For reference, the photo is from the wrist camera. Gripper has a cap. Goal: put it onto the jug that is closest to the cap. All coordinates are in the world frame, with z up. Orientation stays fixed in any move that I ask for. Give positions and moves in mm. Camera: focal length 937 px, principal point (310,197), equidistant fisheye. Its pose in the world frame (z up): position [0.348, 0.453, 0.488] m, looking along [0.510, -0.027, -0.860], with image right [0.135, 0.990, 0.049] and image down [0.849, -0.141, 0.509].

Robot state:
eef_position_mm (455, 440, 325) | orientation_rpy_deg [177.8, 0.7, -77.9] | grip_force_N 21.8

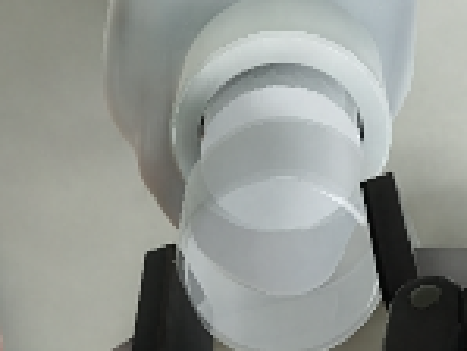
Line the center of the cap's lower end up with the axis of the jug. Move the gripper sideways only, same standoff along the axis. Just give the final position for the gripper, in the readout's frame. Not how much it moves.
(455, 440, 325)
